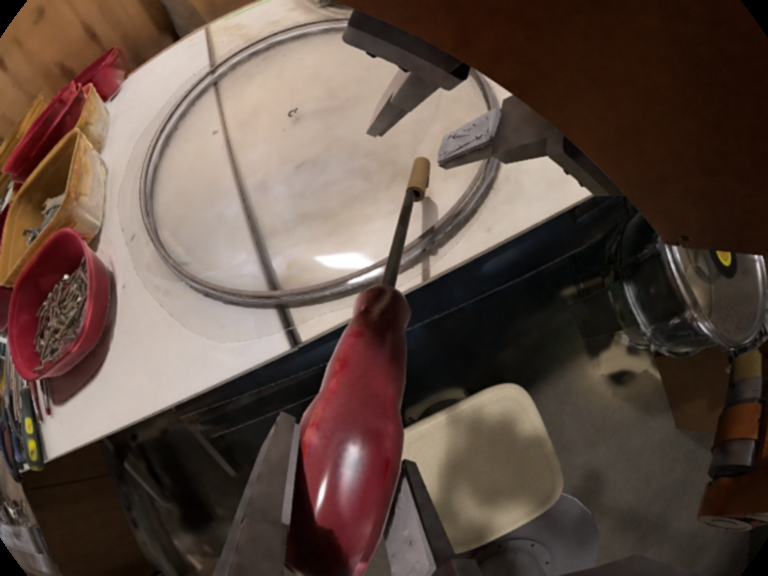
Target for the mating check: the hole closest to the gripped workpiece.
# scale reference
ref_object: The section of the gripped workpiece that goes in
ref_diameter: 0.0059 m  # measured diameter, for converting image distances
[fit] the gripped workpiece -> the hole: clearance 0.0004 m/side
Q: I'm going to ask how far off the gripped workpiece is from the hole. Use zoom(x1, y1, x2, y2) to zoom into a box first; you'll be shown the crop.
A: zoom(350, 140, 450, 240)
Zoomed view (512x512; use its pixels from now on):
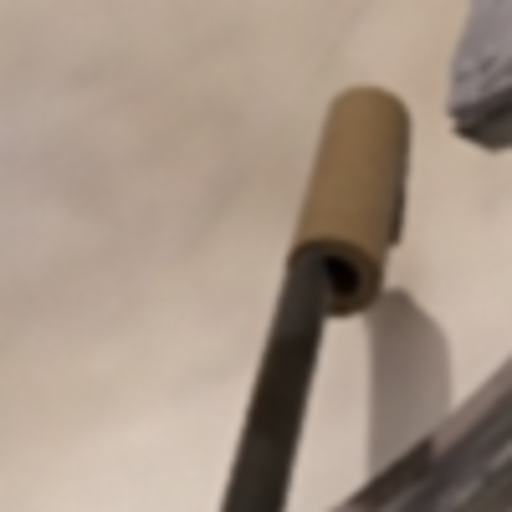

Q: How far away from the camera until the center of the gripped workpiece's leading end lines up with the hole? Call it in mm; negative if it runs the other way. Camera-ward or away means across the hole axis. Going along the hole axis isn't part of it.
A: +4

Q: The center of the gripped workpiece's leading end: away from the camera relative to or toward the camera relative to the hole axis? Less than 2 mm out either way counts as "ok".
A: toward

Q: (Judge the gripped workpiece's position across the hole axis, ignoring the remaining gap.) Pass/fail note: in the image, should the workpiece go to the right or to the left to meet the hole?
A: To the right

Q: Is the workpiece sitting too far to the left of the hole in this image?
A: Yes

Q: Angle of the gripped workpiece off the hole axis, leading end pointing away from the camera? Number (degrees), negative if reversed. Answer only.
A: +7

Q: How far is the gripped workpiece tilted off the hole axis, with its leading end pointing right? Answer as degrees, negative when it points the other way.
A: 0
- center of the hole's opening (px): (332, 278)
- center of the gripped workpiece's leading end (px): (315, 253)
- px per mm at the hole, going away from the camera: 6.5
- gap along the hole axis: 1 mm
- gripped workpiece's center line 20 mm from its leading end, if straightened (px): (290, 351)
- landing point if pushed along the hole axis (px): (316, 248)
